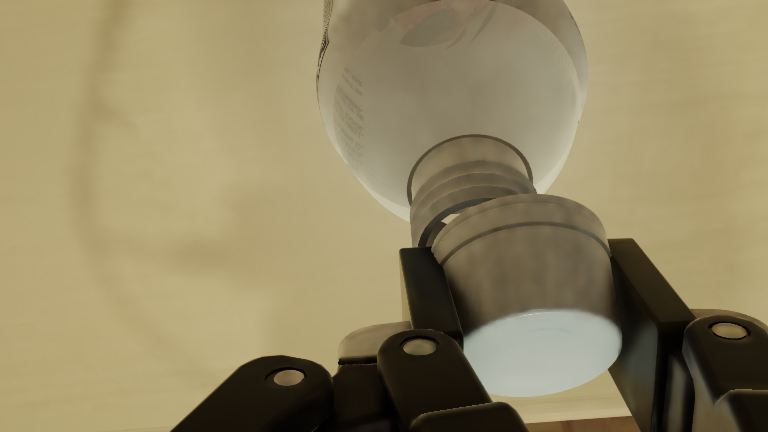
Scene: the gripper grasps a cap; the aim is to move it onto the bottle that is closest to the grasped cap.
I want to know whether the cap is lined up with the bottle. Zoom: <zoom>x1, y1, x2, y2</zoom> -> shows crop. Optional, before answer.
<zoom>330, 62, 700, 432</zoom>
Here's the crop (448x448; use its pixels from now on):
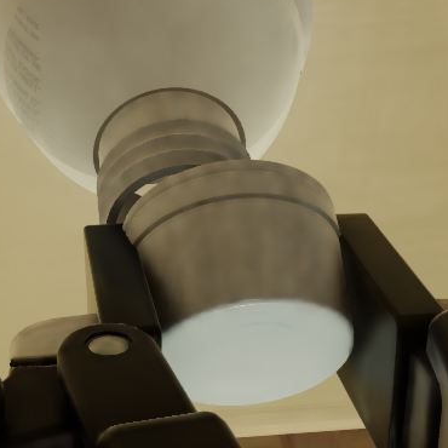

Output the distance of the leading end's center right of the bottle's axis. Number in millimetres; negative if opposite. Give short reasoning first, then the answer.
Leading end at [226, 227], bottle at [183, 227]
Gap along the axis ≈ 5.1 mm
Pushed straight on, it lands at [221, 207]
Its miss has a component of 41.9 px right
Scale that way ≈ 6.31 px/mm
Offset = 41.9 / 6.31 = 6.6 mm
Answer: 6.6

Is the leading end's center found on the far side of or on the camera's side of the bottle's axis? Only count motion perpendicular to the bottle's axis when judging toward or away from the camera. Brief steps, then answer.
Leading end at [226, 227], bottle at [183, 227]
Gap along the axis ≈ 5.1 mm
Pushed straight on, it lands at [221, 207]
Its miss has a component of 12.5 px towards the camera
Scale that way ≈ 4.82 px/mm
Offset = 12.5 / 4.82 = 2.6 mm
Answer: camera's side

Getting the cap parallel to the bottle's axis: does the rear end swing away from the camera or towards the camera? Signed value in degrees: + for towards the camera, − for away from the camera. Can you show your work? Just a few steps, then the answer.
If it were straight, the cap would be seen about 41° from end-on
It's seen about 54° from end-on
Its rear end leans 54 - 41 = 13° away from the camera, so its leading end points towards the camera
Answer: 13

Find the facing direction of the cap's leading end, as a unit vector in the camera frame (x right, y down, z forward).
[-0.05, -0.77, 0.63]

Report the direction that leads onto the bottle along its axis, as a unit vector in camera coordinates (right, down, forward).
[-0.03, -0.60, 0.80]

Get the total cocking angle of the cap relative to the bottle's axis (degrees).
13°
